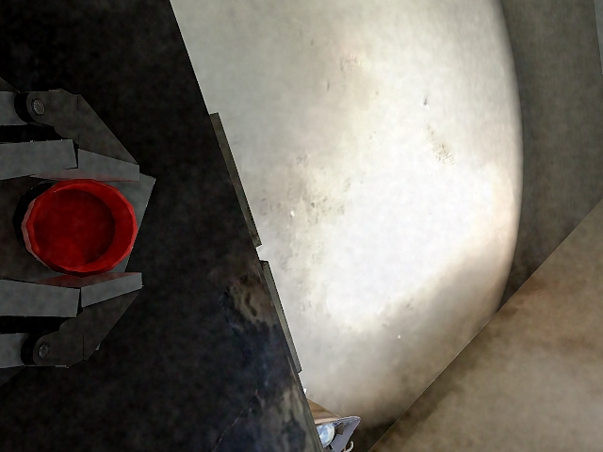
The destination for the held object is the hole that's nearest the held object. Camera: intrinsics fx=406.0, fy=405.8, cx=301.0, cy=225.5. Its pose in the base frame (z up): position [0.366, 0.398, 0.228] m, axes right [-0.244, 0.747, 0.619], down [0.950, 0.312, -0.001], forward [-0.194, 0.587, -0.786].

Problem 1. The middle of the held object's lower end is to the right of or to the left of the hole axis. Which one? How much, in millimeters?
Right, 2 mm
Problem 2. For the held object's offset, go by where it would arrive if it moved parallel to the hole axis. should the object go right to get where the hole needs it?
no
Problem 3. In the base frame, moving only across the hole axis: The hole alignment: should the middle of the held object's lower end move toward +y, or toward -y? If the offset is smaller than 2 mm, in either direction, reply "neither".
-y
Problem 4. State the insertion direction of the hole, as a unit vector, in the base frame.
[0.00, 0.00, -1.00]
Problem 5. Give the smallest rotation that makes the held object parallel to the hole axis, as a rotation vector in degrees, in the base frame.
[0, 0, 0]
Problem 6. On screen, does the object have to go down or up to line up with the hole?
Up
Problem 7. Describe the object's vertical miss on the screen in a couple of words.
Too far down
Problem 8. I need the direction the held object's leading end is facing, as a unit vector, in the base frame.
[0.01, 0.00, -1.00]
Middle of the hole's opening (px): (67, 222)
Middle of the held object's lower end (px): (73, 228)
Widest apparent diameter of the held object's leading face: 99 px
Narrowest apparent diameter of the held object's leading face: 86 px
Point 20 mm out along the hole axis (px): (75, 221)
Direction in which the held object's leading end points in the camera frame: [-0.62, 0.01, 0.79]
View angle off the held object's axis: 9°
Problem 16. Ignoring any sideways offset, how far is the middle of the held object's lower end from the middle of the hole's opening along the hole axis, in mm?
Hard to tell when looking along the axis: roughly 0 to 6 mm. A side view would help.
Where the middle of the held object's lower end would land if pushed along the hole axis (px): (72, 228)
